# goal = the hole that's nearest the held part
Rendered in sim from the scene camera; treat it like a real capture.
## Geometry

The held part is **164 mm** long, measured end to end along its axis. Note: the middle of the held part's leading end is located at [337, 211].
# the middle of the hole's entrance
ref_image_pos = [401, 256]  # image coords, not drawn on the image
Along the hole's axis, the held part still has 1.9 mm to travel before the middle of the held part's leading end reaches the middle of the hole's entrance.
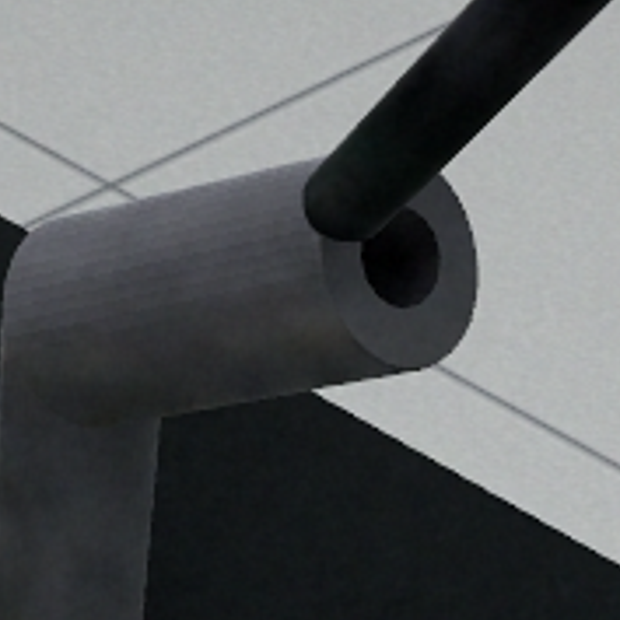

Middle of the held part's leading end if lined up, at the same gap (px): [418, 253]
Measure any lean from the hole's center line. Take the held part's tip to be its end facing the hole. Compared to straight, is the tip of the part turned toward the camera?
No
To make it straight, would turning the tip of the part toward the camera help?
Yes
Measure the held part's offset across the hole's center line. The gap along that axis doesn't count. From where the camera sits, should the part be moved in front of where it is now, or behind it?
behind
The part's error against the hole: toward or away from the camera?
Toward
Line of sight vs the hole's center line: 47°
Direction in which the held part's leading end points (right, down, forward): [-0.52, 0.32, 0.79]
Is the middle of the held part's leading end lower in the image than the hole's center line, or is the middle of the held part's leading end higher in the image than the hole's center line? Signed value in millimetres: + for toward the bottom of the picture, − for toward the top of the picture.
-4.5
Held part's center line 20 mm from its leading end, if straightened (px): [526, 169]
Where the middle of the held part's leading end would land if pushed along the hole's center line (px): [319, 215]
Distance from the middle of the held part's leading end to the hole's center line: 9.2 mm
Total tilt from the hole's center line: 24°
